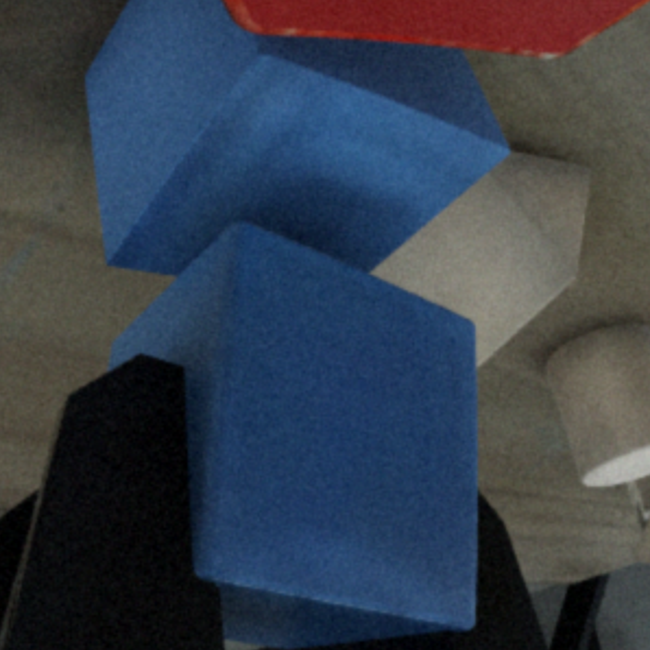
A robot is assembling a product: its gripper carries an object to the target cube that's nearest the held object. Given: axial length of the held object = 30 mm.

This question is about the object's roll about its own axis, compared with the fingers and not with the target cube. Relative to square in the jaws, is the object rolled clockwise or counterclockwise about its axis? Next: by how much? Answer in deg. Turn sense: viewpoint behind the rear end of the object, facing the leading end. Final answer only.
counterclockwise, 1°

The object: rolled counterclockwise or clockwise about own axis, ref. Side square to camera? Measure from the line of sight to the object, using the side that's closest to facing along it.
clockwise

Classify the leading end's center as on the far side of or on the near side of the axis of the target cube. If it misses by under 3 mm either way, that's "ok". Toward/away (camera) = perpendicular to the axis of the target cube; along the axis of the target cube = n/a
far side

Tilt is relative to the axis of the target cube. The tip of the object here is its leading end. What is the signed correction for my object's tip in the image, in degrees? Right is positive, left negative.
-15°

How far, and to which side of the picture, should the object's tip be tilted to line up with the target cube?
15° to the left

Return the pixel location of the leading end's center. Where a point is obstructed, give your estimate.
(284, 328)

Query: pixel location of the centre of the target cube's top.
(306, 204)

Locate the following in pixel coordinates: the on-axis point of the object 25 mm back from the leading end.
(264, 571)

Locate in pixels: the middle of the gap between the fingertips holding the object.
(246, 474)

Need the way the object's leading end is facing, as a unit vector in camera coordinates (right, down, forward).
[0.09, -0.95, 0.28]

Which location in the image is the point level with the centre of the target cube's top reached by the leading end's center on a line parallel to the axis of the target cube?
(270, 266)
